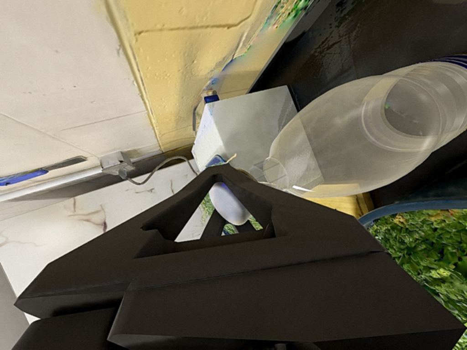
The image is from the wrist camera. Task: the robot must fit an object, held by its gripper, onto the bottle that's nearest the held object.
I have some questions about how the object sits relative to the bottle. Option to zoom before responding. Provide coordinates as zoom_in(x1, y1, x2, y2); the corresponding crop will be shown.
zoom_in(200, 140, 300, 240)
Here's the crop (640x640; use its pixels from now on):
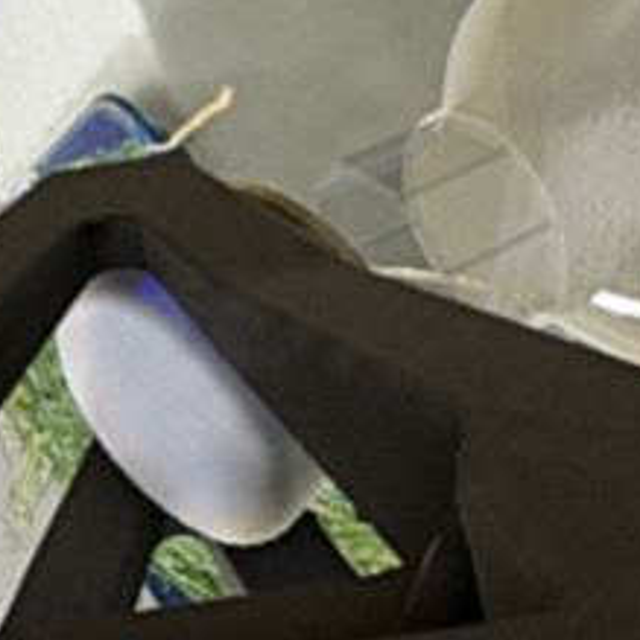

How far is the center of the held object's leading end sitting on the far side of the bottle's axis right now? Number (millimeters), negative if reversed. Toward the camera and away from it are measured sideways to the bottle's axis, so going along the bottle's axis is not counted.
-0.1

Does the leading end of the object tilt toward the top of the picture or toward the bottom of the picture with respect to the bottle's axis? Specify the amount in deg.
up, 12.7 degrees

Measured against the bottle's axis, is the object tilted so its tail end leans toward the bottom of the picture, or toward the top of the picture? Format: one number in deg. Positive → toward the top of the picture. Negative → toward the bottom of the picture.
-12.7

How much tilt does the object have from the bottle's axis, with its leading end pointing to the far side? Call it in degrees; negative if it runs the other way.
14.5

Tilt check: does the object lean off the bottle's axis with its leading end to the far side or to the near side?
far side

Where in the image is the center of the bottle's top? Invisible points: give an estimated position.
(376, 271)

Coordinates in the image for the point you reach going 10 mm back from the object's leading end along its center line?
(216, 374)

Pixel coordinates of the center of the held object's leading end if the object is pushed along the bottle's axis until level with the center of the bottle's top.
(377, 272)
